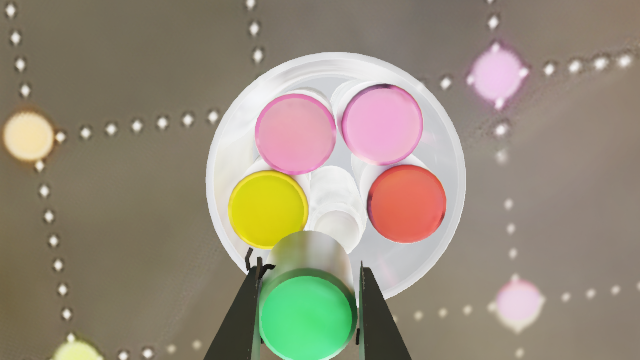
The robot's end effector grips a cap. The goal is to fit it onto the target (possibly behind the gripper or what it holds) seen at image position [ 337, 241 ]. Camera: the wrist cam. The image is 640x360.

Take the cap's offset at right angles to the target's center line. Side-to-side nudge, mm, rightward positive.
6.2 mm
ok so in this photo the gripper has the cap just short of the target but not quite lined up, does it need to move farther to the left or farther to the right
farther to the right
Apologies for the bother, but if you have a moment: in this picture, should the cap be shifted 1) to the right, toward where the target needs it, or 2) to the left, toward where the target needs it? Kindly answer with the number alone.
1
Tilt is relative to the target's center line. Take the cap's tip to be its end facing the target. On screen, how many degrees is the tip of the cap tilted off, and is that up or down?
3°, up
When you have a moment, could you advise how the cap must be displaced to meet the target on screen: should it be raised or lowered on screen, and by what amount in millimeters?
Raised, 1.5 mm
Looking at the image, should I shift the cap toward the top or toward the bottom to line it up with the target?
Shift it toward the top of the image.
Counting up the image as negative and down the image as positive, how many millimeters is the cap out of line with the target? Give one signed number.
+1.5 mm
